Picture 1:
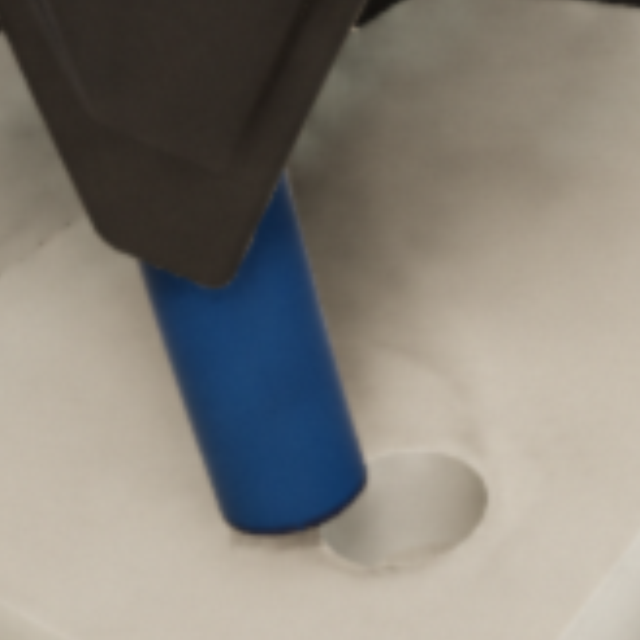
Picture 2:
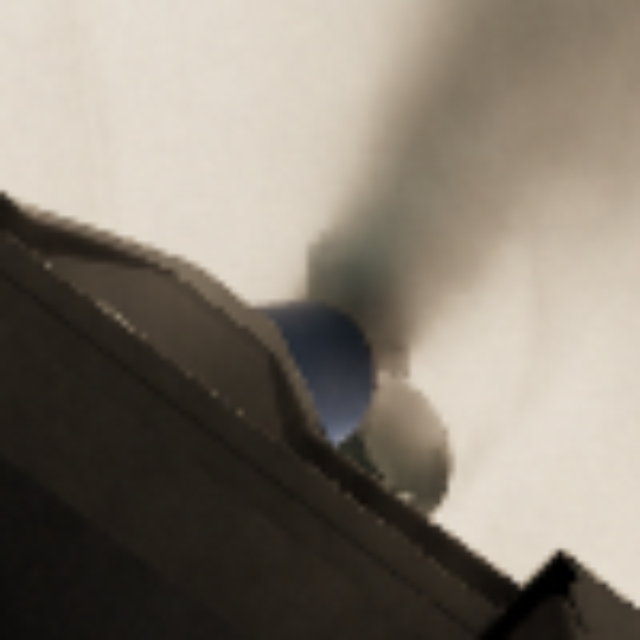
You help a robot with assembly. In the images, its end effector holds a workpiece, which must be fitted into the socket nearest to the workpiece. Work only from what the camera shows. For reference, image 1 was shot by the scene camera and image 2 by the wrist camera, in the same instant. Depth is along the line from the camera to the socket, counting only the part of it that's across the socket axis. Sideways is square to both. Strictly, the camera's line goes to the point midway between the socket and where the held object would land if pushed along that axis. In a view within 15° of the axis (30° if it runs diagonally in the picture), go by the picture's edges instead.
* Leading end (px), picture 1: [294, 493]
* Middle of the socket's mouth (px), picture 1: [401, 505]
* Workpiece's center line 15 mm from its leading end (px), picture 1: [254, 364]
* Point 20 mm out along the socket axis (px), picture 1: [364, 344]
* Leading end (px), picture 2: [310, 374]
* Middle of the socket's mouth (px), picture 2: [377, 452]
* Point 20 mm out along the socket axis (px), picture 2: [294, 499]
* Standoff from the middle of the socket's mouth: 2 mm
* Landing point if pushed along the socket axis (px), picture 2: [320, 369]
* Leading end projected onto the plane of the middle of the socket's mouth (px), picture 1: [300, 512]

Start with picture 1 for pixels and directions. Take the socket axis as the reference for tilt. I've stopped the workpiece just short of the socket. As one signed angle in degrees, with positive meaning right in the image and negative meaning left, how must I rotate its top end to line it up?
2°

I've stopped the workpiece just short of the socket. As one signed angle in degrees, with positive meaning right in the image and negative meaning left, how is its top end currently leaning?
-2°

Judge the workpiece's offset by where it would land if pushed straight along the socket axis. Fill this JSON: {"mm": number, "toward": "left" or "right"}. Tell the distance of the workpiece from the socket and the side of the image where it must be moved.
{"mm": 10, "toward": "right"}

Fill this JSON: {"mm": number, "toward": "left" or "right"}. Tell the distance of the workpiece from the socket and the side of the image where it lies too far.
{"mm": 10, "toward": "left"}

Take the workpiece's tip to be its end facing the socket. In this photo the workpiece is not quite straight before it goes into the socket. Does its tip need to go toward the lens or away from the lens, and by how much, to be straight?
Away from the lens, 9°

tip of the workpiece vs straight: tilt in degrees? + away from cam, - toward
-9°

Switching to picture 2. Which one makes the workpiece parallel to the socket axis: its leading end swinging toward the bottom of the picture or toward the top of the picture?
Up

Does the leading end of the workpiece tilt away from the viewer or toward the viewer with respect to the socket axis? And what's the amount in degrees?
7° away

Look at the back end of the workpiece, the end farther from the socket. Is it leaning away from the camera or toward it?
Toward it
